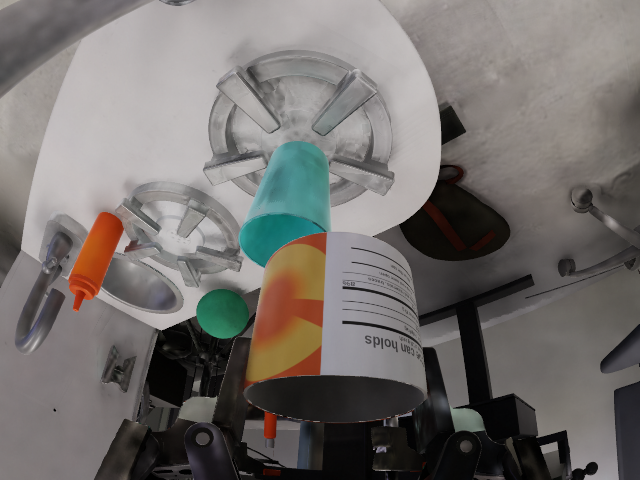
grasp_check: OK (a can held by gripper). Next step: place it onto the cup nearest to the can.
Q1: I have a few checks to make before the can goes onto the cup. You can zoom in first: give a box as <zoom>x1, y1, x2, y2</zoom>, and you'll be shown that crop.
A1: <zoom>200, 90, 510, 400</zoom>
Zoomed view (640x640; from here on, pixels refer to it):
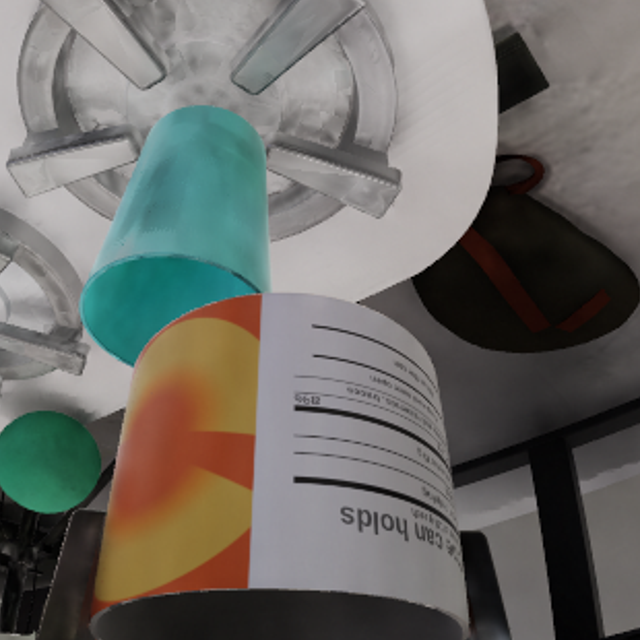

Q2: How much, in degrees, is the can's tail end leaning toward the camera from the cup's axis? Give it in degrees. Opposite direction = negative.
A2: 4

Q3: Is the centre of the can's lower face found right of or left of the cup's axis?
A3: right

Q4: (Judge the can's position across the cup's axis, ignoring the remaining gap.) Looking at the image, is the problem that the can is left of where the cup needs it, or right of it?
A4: It's right of it.

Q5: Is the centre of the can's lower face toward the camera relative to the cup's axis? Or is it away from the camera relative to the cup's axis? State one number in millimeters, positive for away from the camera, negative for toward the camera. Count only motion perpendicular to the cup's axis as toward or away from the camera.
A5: -9

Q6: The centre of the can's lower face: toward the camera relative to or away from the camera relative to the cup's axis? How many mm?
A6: 9 mm toward

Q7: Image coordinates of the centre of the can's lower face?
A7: (284,397)

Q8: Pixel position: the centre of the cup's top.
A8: (175,324)

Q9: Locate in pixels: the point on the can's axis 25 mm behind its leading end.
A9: (282,500)

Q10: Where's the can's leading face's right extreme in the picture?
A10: (429,407)

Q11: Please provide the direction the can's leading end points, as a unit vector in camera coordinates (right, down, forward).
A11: [0.05, -0.72, 0.69]

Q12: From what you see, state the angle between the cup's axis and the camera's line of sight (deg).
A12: 52

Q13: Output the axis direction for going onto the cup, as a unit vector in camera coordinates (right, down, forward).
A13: [0.06, -0.77, 0.64]

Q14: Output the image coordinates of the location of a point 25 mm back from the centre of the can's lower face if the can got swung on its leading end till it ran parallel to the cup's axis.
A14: (280,504)

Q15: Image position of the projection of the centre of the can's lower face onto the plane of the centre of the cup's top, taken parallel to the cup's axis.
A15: (286,311)

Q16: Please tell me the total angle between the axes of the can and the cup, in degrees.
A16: 4
